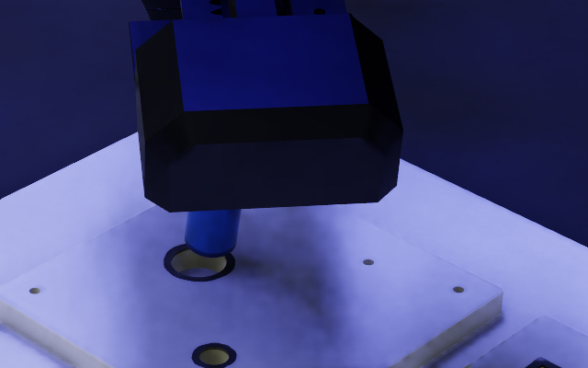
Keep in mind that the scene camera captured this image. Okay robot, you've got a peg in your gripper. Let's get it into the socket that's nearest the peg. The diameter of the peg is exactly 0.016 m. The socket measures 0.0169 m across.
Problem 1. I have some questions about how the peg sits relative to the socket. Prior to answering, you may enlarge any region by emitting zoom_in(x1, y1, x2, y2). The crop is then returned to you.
zoom_in(150, 160, 300, 310)
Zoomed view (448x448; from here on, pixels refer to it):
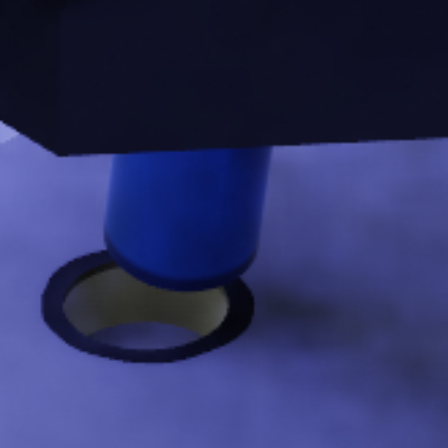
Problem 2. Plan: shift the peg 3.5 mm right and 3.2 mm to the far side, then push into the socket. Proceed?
Not yet. That move goes the wrong way. Tilt the peg's upper end 4.8° left and 12.0° to the far side, pivoting on its lower end. Shift the peg 3.5 mm left and 3.2 mm to the far side. Then push it straight in.
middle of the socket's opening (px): (145, 303)
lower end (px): (180, 239)
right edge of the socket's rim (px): (229, 303)
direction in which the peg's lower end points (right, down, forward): [-0.12, 0.72, 0.68]
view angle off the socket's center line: 56.5°
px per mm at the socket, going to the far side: 5.4
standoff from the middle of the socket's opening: 9.9 mm
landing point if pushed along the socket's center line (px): (179, 320)
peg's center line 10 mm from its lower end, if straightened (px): (181, 155)
